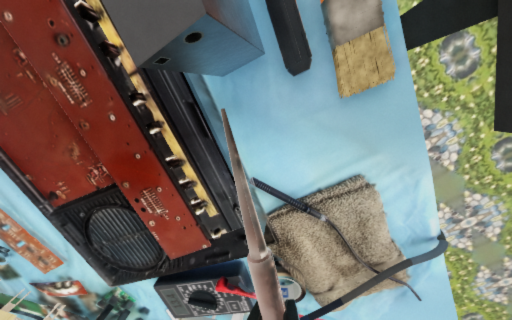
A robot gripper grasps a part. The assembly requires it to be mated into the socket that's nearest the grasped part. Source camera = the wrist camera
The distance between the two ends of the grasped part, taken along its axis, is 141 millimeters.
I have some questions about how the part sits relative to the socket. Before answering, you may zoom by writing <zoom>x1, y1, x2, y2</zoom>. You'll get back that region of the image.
<zoom>150, 10, 320, 180</zoom>
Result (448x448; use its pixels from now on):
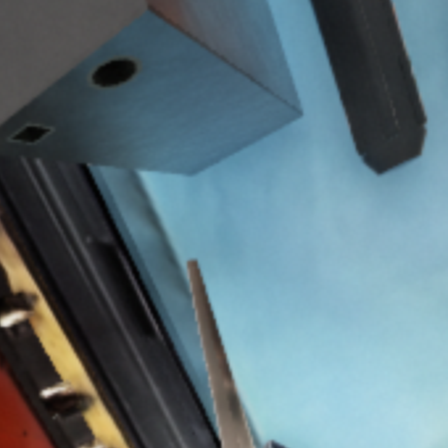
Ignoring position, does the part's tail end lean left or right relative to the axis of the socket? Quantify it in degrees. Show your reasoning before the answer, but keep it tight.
Leading end at (191, 260)
20 mm back along its center line: (220, 375)
If it were straight, that would be at (236, 367)
The difference has a component of 17.5 px left
At about 5.62 px/mm, that's 17.5 / 5.62 = 3.1 mm
Its tail end leans asin(3.1 / 20) = 9° that way, so its leading end points right
Final answer: left, 9 deg
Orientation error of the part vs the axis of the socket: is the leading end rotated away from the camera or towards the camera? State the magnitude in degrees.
away, 10 deg
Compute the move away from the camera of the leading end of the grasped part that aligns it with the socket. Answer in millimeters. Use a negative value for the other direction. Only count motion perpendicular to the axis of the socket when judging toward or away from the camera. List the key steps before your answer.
Leading end at (191, 260), socket at (114, 73)
Gap along the axis ≈ 28.2 mm
Pushed straight in, it lands at (115, 80)
Its miss has a component of 6.2 px away from the camera
Scale that way ≈ 3.44 px/mm
Offset = 6.2 / 3.44 = 1.8 mm
Final answer: -1.8
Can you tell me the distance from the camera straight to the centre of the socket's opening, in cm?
8.4 cm
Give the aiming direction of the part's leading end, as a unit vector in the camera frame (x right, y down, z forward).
[-0.23, -0.97, -0.08]
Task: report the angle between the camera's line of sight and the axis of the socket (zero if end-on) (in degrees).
66 deg
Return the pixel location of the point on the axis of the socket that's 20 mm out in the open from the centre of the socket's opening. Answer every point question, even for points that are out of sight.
(172, 209)
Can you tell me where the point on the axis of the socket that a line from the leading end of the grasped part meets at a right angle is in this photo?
(193, 259)
